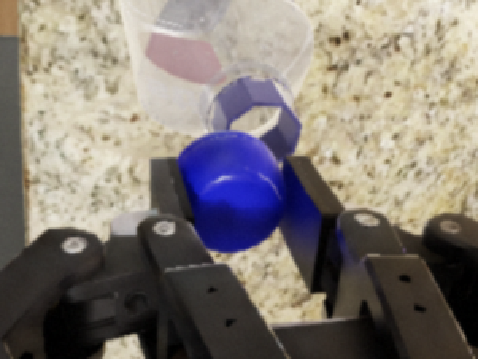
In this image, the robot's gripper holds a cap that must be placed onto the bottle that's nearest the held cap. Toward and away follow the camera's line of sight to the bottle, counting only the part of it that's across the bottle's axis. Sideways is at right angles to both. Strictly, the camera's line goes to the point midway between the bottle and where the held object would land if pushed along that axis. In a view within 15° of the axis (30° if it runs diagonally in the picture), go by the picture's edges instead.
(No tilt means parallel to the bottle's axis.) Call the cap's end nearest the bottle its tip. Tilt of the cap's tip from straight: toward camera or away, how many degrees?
Away, 4°

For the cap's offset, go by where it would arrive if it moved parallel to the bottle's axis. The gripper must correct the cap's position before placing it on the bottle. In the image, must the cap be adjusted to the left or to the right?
To the right

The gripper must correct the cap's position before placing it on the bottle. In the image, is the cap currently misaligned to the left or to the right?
To the left

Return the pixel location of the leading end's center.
(223, 175)

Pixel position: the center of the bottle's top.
(262, 137)

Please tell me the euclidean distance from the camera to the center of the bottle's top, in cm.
19.5 cm

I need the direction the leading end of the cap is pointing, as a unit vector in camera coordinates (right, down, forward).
[-0.02, -0.46, 0.89]

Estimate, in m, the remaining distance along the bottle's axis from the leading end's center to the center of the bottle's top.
0.0142 m

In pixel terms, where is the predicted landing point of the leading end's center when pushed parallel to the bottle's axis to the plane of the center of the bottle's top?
(213, 148)

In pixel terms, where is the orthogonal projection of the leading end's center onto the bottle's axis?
(274, 163)
